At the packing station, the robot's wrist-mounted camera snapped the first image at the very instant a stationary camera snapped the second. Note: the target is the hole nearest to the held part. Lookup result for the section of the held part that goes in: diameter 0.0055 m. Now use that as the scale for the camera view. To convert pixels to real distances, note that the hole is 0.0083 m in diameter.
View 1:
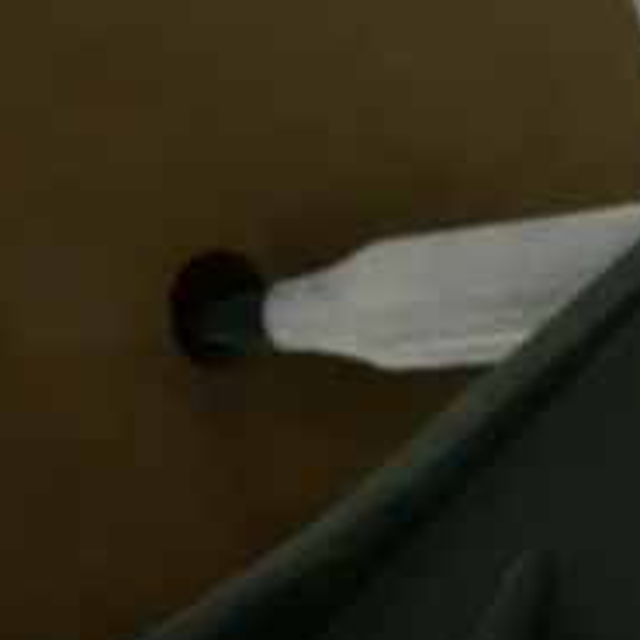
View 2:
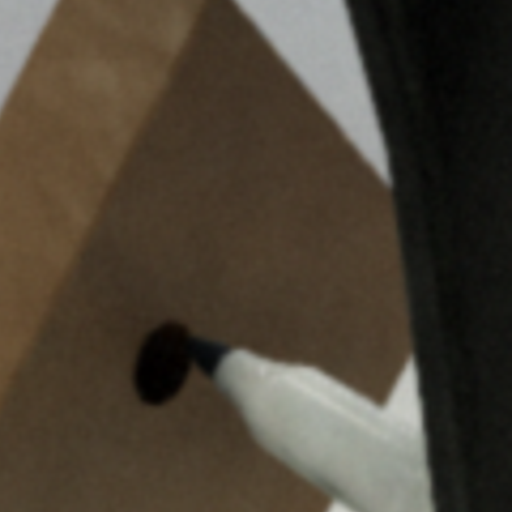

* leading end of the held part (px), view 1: (199, 325)
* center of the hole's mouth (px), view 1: (221, 311)
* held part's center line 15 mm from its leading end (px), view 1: (388, 304)
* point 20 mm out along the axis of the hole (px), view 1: (421, 291)
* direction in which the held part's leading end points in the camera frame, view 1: [-0.89, 0.10, 0.45]
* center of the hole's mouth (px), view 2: (164, 363)
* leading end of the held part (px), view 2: (188, 341)
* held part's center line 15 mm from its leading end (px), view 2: (289, 408)
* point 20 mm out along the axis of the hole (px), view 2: (340, 418)
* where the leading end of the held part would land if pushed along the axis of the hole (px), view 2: (179, 339)
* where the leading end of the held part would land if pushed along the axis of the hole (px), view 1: (188, 326)
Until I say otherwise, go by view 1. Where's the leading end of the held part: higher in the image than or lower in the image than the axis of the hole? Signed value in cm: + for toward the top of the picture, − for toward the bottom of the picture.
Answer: -0.08
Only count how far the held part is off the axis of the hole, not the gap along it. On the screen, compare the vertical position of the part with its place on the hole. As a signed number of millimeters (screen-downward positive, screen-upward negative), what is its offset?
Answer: +0.8 mm
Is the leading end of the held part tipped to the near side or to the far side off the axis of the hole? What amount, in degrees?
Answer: 14.5° to the near side
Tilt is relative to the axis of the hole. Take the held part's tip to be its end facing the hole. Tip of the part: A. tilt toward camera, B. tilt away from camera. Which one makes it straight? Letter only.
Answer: B
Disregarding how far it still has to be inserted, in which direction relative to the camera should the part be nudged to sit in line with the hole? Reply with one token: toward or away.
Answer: away
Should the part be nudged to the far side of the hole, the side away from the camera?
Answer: Yes
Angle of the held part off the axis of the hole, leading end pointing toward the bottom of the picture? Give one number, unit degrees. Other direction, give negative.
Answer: 0.7
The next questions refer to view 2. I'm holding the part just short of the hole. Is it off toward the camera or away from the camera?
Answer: It's off away from the camera.
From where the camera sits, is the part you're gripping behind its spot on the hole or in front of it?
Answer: Behind
